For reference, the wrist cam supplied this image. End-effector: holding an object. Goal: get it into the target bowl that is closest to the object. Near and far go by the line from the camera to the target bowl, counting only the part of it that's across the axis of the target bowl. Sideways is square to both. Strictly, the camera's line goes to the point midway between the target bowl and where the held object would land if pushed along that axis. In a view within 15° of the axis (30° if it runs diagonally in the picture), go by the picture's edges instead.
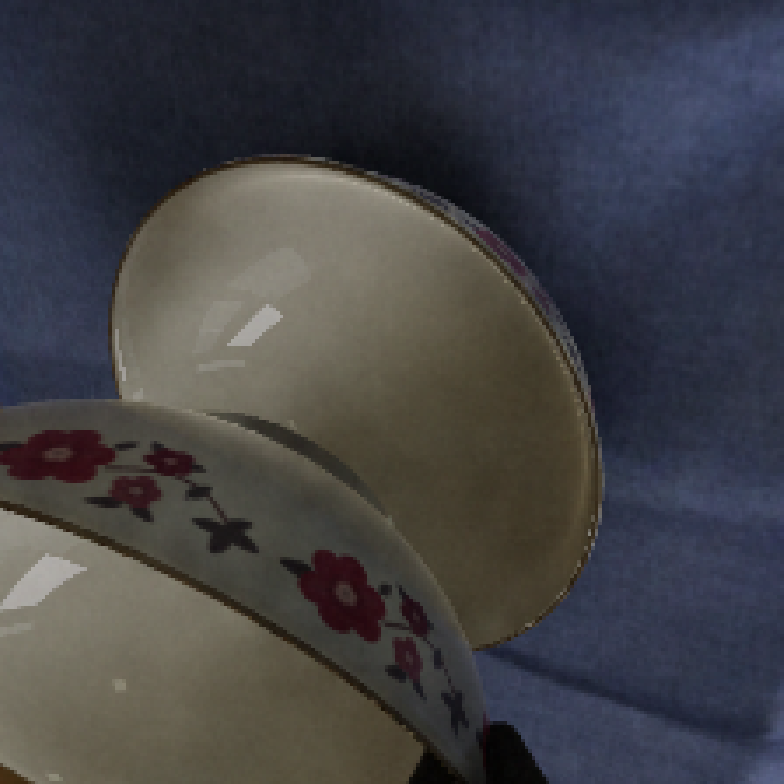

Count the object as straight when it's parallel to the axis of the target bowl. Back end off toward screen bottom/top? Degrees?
Toward screen bottom, 13°
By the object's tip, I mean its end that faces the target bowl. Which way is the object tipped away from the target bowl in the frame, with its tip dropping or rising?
rising
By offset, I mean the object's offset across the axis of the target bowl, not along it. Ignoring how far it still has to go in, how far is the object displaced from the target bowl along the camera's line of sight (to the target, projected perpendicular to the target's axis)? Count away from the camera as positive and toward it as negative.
-5.5 mm
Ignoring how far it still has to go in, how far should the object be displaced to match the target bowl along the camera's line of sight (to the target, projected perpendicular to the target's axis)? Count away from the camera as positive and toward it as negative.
+5.5 mm
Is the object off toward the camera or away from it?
toward
